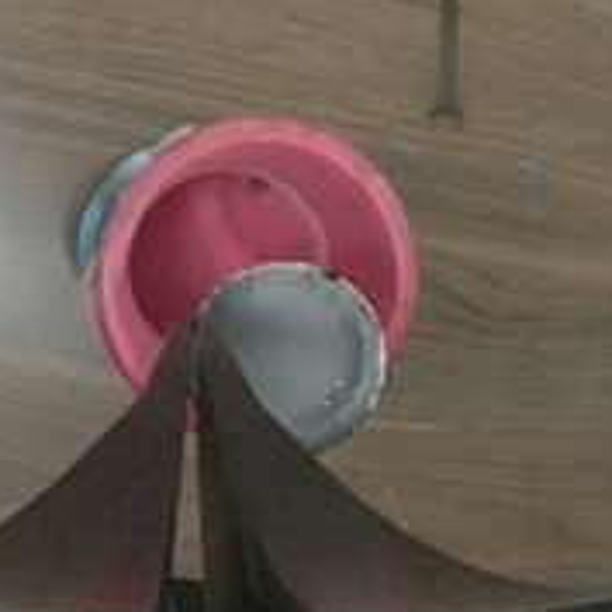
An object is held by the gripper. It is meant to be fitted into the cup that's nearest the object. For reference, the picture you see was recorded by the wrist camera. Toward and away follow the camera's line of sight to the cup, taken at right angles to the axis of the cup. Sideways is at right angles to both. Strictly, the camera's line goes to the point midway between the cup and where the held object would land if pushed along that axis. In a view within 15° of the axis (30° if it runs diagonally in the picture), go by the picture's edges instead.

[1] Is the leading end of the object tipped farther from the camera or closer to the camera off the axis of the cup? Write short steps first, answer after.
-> If it were straight, the object would be seen about 19° from end-on
It's seen about 11° from end-on
Its back end leans 19 - 11 = 8° closer to the camera, so its leading end points farther from the camera
Answer: farther
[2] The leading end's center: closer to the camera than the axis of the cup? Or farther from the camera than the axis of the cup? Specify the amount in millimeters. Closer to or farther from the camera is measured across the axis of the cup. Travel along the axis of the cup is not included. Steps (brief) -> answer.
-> Leading end at [276, 351], cup at [266, 285]
Gap along the axis ≈ 6.5 mm
Pushed straight in, it lands at [268, 345]
Its miss has a component of 32.7 px farther from the camera
Scale that way ≈ 4.57 px/mm
Offset = 32.7 / 4.57 = 7.2 mm
Answer: farther, 7.2 mm
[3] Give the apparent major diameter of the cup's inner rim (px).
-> 283 px
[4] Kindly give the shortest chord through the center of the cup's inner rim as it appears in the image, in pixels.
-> 273 px
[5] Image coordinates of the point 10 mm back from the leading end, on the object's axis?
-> [283, 359]
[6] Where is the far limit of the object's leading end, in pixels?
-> [352, 394]
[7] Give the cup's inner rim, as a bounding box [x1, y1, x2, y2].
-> [122, 142, 398, 422]
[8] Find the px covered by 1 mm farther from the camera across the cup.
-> 4.6
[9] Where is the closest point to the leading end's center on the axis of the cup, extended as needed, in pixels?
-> [274, 289]
